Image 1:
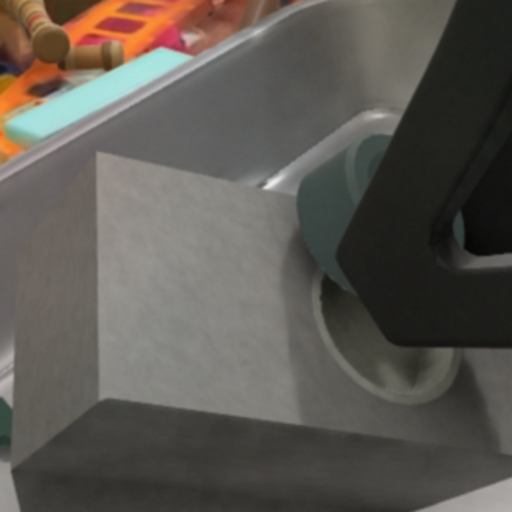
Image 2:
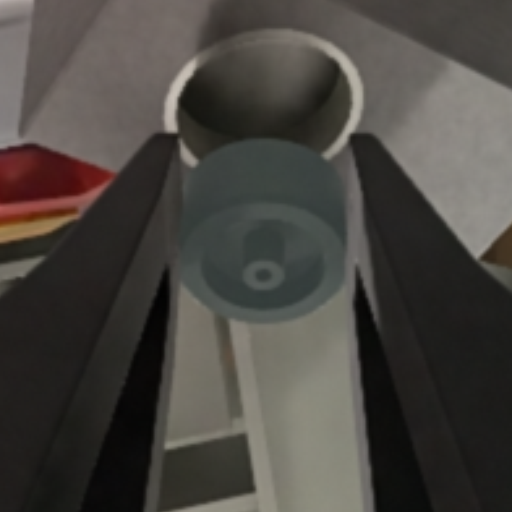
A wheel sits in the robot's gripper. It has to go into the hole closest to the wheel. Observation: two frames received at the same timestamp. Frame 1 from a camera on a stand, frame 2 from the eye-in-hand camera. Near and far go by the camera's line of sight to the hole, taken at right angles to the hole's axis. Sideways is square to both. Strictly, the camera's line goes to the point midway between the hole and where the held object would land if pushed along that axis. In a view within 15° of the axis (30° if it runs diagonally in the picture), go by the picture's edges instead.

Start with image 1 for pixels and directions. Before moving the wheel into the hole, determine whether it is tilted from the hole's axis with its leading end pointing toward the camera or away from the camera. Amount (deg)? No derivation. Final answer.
toward, 8.0°
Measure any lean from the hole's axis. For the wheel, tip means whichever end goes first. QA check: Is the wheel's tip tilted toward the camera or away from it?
The tip is tilted 8.0° toward the camera.
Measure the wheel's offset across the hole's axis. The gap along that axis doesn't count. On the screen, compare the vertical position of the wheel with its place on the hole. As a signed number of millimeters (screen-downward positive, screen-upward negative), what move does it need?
+12.3 mm
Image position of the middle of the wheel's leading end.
[351, 234]
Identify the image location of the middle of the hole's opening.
[388, 318]
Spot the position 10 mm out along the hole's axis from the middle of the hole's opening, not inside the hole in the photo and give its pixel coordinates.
[435, 289]
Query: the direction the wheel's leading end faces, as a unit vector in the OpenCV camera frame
[-0.50, 0.44, 0.74]
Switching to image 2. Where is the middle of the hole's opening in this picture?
[265, 111]
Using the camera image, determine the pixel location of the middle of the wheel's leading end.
[264, 199]
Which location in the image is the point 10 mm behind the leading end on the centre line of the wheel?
[263, 259]
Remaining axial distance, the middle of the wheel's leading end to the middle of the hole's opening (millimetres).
2.7 mm
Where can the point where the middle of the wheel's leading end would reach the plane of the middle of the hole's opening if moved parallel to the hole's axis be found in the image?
[261, 184]
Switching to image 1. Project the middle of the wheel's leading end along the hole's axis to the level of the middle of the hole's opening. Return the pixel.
[340, 243]
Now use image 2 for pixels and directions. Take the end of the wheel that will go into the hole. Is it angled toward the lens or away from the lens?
Away from the lens
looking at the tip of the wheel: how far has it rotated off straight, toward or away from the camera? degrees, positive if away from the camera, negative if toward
+4.0°
